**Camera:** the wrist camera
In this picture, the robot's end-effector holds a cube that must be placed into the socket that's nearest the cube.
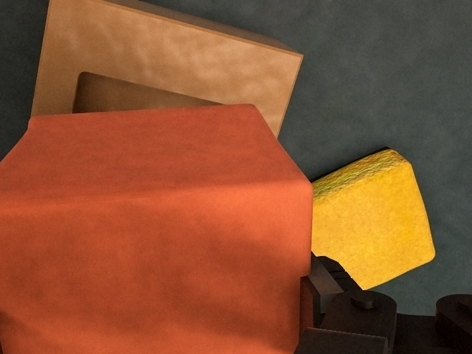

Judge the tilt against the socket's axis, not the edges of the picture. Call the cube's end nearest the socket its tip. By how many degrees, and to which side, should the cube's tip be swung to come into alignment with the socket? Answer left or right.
3.1 degrees, left
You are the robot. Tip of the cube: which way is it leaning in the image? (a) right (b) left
a
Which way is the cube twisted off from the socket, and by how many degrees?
Counterclockwise, 17.3°
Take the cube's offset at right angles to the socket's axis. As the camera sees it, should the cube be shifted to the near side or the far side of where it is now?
the far side
